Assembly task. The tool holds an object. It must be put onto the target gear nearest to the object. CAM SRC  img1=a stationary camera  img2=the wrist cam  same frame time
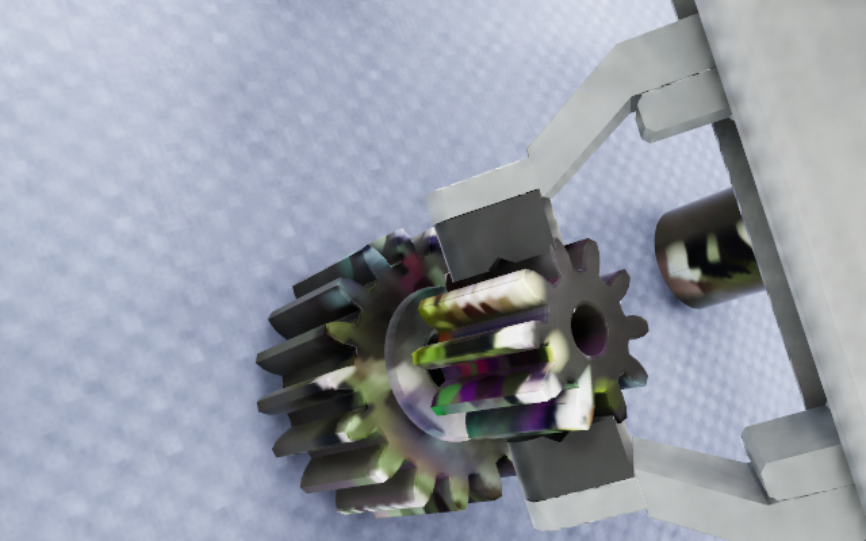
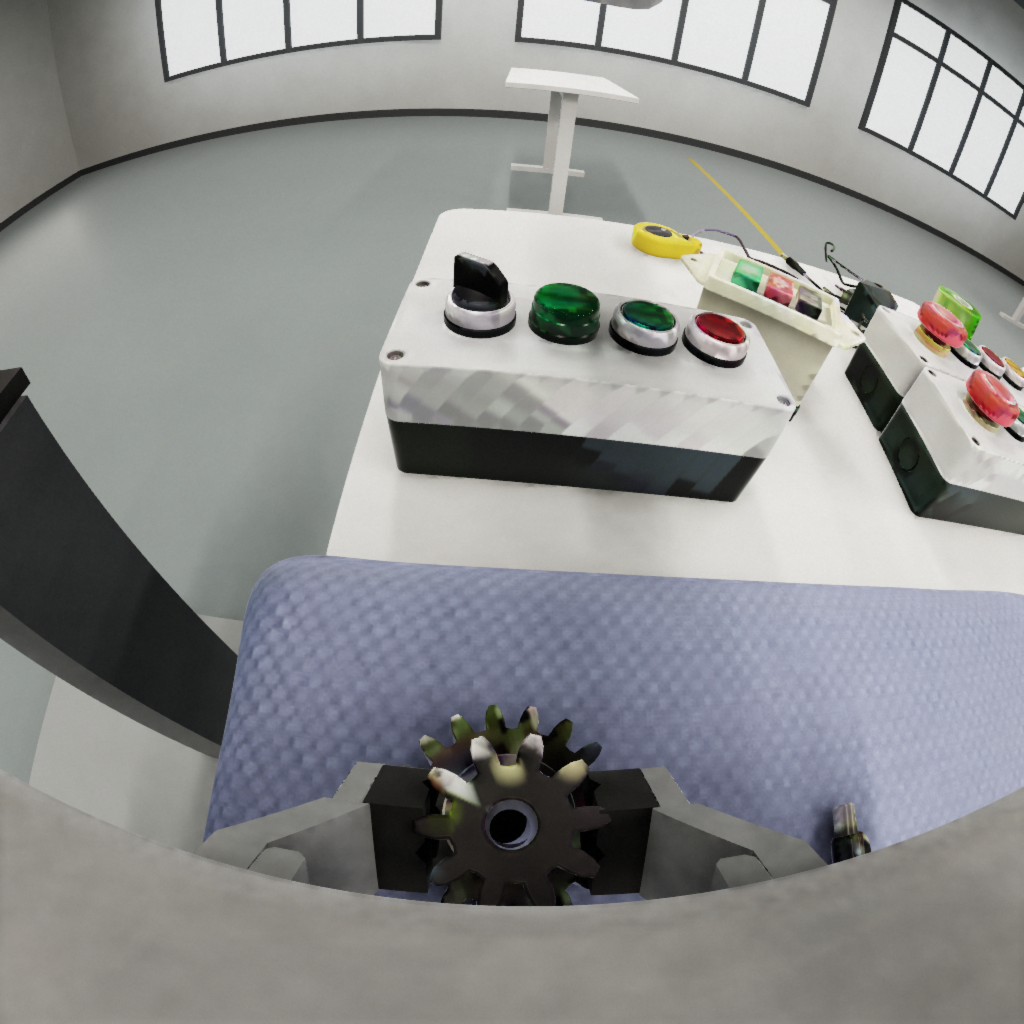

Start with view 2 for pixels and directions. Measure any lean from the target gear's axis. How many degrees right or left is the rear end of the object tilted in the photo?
4° left.
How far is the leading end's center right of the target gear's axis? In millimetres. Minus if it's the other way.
0
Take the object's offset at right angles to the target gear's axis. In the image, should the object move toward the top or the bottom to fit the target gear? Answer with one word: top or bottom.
top
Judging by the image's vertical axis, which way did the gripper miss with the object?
Down
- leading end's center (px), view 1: (478, 353)
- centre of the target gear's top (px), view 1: (455, 360)
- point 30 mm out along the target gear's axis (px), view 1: (584, 320)
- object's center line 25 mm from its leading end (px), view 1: (590, 330)
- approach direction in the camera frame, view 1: [-0.61, 0.27, 0.74]
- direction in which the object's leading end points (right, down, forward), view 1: [-0.63, 0.21, 0.75]
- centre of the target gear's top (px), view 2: (510, 816)
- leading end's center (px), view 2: (509, 828)
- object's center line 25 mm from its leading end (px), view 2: (511, 824)
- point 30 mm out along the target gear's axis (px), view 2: (524, 807)
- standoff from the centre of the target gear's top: 3 mm
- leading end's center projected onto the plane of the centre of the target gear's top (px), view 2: (508, 829)
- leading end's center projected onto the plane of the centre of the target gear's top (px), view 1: (467, 356)
